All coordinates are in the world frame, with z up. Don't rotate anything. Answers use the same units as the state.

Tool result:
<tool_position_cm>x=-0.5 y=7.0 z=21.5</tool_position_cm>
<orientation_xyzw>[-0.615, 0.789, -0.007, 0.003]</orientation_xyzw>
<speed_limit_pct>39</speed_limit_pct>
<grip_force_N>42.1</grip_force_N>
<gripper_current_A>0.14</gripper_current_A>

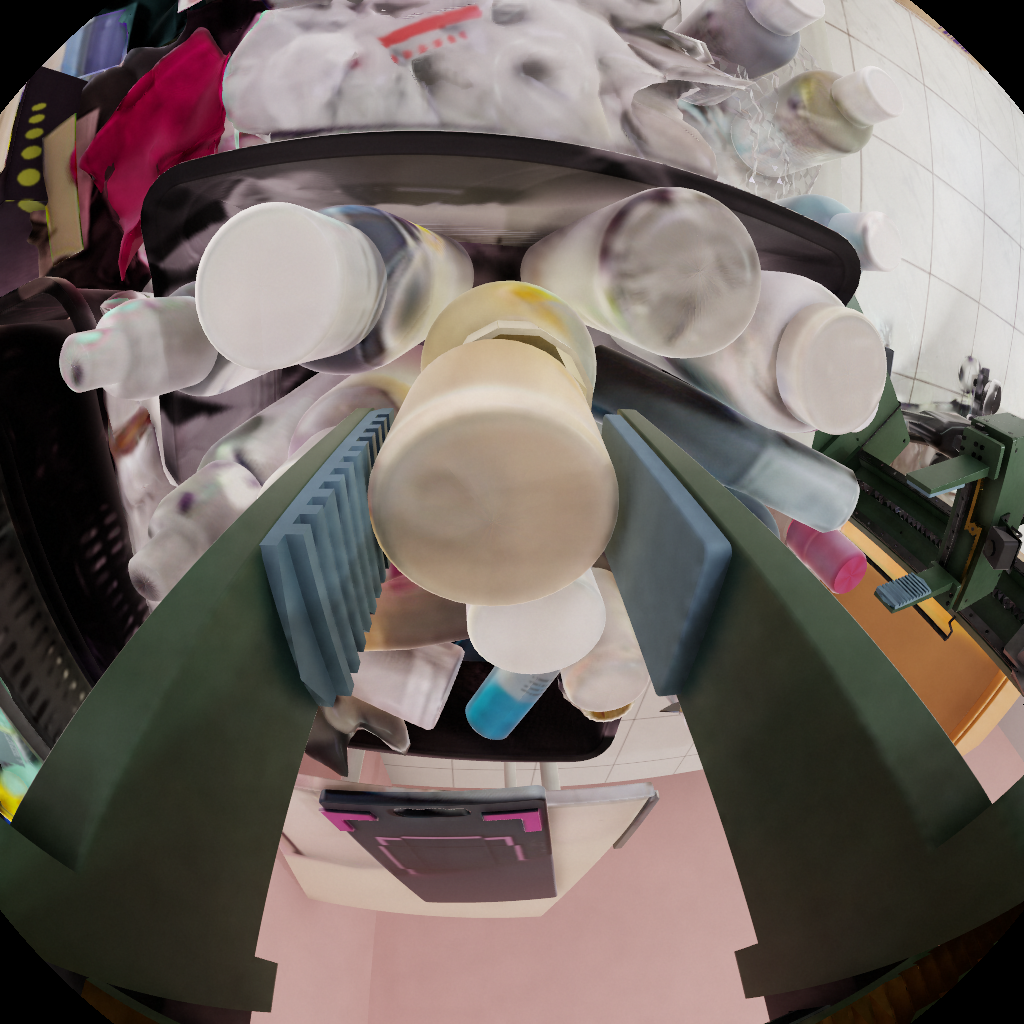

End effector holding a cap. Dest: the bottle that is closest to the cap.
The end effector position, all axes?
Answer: x=-0.5 y=7.0 z=21.5
